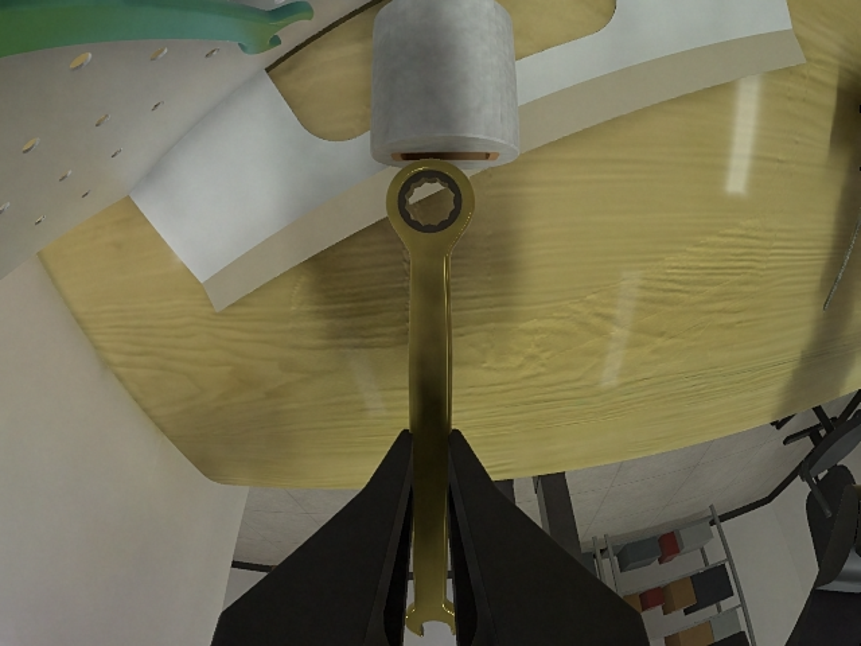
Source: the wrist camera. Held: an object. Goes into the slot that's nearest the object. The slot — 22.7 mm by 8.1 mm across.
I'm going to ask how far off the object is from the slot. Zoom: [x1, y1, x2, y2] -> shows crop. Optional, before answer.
[320, 110, 660, 450]
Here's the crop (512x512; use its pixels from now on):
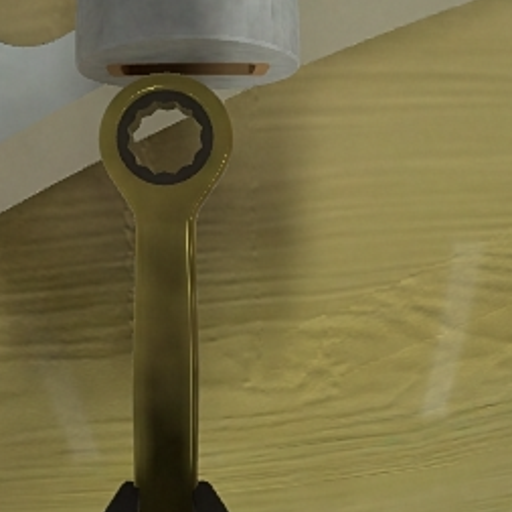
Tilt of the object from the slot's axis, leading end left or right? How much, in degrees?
1 degree right
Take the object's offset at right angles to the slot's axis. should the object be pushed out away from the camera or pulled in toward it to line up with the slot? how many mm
pushed out away from the camera, 2.5 mm
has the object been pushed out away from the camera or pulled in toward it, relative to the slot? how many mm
pulled in toward the camera, 2.5 mm
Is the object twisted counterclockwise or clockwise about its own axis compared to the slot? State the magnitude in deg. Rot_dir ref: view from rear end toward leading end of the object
2 degrees counterclockwise
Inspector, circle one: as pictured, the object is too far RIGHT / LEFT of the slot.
Left
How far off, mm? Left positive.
3.6 mm
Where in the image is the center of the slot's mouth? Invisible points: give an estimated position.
(187, 69)
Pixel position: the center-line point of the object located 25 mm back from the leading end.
(166, 225)
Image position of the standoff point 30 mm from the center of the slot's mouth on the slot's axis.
(189, 244)
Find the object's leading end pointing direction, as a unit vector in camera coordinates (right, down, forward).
[0.00, -0.99, -0.16]
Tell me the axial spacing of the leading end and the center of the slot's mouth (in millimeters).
1.7
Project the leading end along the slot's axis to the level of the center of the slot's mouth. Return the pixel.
(166, 65)
